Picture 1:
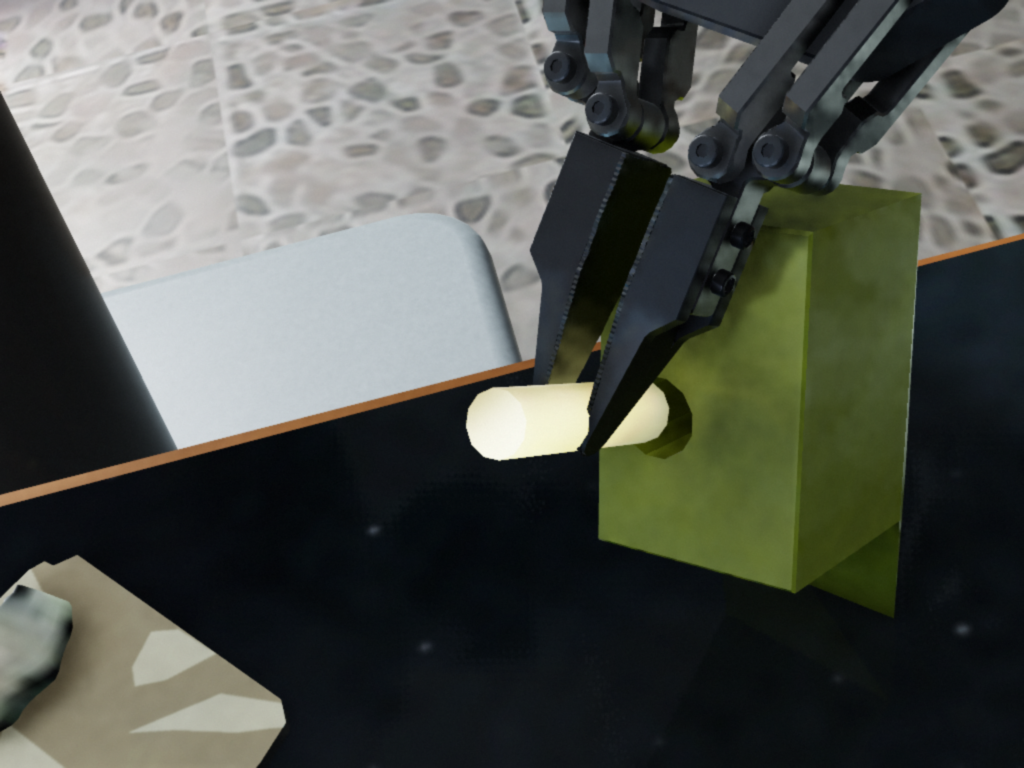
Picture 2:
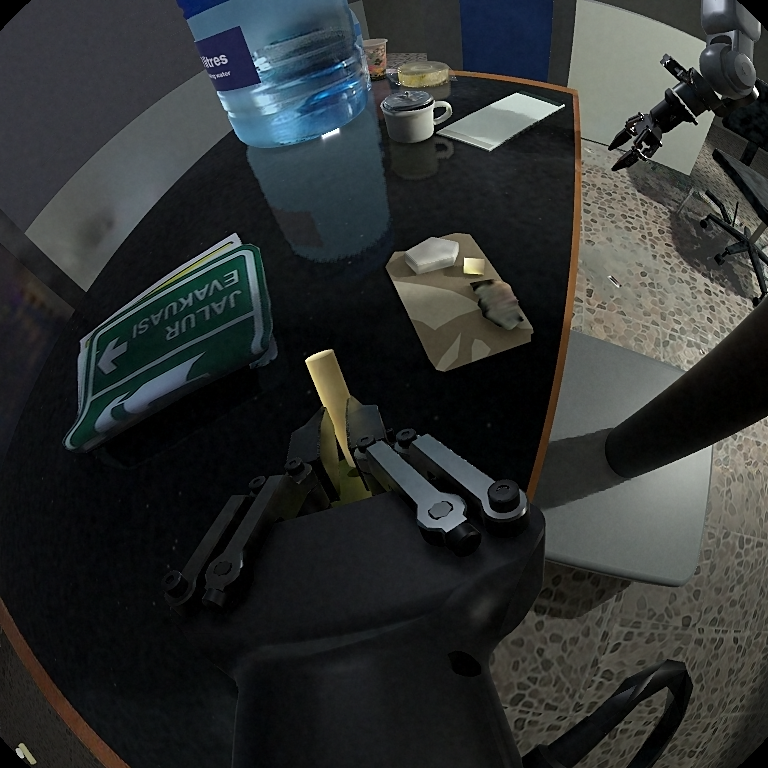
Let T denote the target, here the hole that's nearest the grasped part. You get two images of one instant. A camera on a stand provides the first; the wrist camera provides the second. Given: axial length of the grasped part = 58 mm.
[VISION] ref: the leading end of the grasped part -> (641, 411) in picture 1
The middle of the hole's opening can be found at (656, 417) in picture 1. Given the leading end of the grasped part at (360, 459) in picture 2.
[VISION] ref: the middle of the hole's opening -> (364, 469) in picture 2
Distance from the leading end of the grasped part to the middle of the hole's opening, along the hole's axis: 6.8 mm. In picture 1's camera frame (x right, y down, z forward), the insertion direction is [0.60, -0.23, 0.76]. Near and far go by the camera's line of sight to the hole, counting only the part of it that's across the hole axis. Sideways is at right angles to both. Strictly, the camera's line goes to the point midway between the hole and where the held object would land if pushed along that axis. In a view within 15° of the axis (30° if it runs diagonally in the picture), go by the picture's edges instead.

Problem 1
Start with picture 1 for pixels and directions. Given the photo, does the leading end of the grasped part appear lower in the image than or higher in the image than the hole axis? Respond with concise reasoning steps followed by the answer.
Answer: Leading end at (641, 411), hole at (656, 417)
Gap along the axis ≈ 6.8 mm
Pushed straight in, it lands at (657, 403)
Its miss has a component of 11.7 px up in the image
Scale that way ≈ 4.46 px/mm
Offset = 11.7 / 4.46 = 2.6 mm
=> higher

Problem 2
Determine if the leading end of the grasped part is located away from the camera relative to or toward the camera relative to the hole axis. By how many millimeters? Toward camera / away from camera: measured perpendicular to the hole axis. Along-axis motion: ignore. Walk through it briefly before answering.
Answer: Picture 1: leading end at (641, 411), hole at (656, 417)
Picture 2: leading end at (360, 459), hole at (364, 469)
Let g be the gap along the axis, d the offset away from picture 1's camera, and s the offset downward in picture 1
s ≈ -2.6 mm
In picture 1 it looks 2.4 mm out along the axis: 0.59 g + 0.81 d = 2.4
In picture 2 it looks 5.4 mm out along the axis: 0.95 g + 0.19 d + 0.24 s = 5.4
Solving: g = 6.7 mm, d = -1.9 mm
=> 1.9 mm toward

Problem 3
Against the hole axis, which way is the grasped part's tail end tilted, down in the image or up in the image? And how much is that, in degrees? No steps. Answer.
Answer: 9° up

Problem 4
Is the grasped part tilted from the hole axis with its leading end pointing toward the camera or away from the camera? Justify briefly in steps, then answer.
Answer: Leading end at (641, 411)
50 mm back along its center line: (518, 422)
If it were straight, that would be at (503, 473)
The difference has a component of 30.5 px toward the camera
At about 3.82 px/mm, that's 30.5 / 3.82 = 8.0 mm
Its tail end leans asin(8.0 / 50) = 9° that way, so its leading end points away from the camera
=> away

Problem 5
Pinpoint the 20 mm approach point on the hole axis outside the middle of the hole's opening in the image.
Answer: (606, 440)

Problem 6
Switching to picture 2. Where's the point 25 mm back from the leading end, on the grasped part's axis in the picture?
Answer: (343, 417)

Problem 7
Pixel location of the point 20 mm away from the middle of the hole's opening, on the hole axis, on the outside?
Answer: (351, 434)

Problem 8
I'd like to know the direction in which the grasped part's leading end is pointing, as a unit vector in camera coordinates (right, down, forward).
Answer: [0.31, 0.89, 0.33]

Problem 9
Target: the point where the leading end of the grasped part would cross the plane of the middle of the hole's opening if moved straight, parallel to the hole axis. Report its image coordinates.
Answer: (365, 470)

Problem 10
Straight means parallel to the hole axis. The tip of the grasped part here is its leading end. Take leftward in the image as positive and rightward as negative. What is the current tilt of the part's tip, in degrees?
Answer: -2°

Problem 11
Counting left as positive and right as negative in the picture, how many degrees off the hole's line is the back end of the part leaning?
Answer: 2°

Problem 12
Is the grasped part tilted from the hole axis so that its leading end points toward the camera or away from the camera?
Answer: away

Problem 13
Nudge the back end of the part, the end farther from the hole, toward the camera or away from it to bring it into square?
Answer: Away from it
